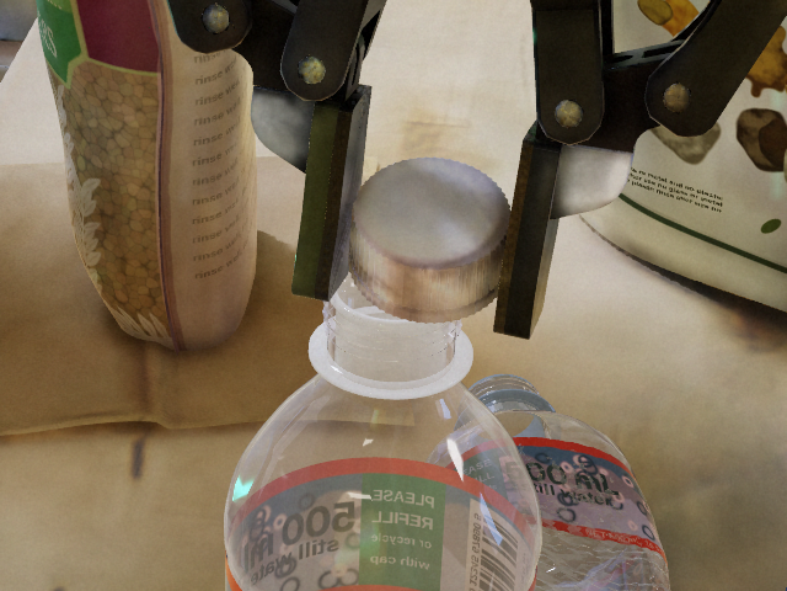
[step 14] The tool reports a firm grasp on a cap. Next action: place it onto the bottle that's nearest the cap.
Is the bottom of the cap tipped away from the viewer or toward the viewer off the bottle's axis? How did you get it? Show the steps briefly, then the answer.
Bottom at [428, 265]
10 mm back along its center line: [430, 228]
If it were straight, that would be at [430, 219]
The difference has a component of 7.6 px toward the viewer
At about 2.71 px/mm, that's 7.6 / 2.71 = 2.8 mm
Its upper end leans asin(2.8 / 10) = 16° that way, so its bottom points away from the viewer
Answer: away
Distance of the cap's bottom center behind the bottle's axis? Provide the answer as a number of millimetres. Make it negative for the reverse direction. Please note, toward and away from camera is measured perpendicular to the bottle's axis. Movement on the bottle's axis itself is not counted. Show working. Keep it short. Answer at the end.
Bottom at [428, 265], bottle at [393, 289]
Gap along the axis ≈ 7.0 mm
Pushed straight on, it lands at [427, 296]
Its miss has a component of 5.5 px toward the viewer
Scale that way ≈ 2.77 px/mm
Offset = 5.5 / 2.77 = 2.0 mm
Answer: -2.0
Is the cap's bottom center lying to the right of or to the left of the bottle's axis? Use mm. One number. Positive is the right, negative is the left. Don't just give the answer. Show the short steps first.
Bottom at [428, 265], bottle at [393, 289]
Gap along the axis ≈ 7.0 mm
Pushed straight on, it lands at [427, 296]
Its miss has a component of 33.5 px to the right
Scale that way ≈ 5.23 px/mm
Offset = 33.5 / 5.23 = 6.4 mm
Answer: 6.4
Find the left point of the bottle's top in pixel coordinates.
[328, 286]
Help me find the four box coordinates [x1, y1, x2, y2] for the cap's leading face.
[348, 207, 508, 324]
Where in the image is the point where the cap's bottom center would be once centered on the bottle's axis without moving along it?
[395, 258]
